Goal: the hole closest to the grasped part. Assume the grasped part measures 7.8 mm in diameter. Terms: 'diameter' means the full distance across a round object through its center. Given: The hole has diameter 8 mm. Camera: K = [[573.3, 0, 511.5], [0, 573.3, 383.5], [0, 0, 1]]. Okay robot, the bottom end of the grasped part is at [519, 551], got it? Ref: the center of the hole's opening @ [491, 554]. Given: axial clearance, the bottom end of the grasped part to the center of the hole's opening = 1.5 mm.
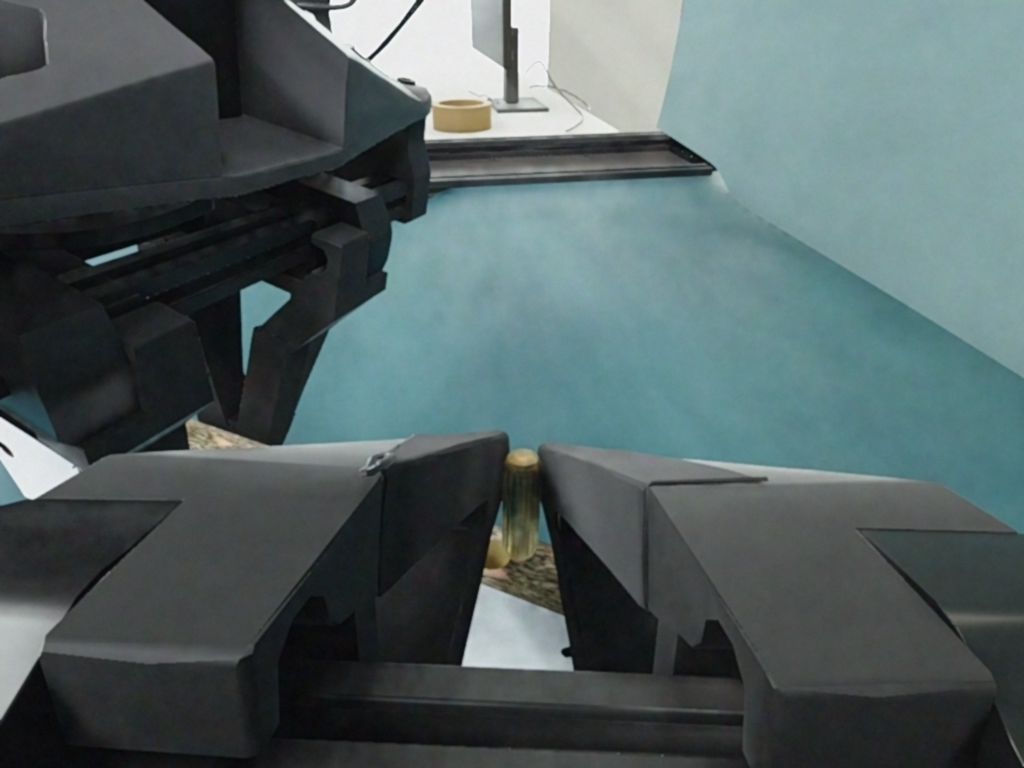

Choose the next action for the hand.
Tilt the grasped part's back end 6.5° to the near side, pivoting on its lower end. Move the grasped part 6.0 mm left. Then slide it straight in.
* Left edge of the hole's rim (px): [473, 554]
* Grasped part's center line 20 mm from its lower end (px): [522, 476]
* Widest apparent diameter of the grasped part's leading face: 33 px
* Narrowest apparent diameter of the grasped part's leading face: 24 px
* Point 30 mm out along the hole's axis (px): [489, 449]
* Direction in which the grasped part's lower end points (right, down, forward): [-0.02, 0.89, 0.46]
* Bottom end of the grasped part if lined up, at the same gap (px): [491, 550]
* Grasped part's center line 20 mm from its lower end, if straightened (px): [520, 483]
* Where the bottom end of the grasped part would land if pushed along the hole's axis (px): [519, 555]
